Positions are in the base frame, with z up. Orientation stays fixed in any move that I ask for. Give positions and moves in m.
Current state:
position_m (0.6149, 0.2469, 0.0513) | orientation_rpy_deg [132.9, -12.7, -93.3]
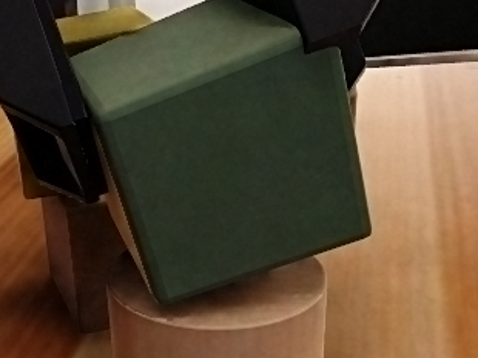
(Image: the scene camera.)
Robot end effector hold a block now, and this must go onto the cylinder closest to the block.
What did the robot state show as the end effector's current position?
(0.6149, 0.2469, 0.0513)
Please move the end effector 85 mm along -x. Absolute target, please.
(0.5299, 0.2469, 0.0513)
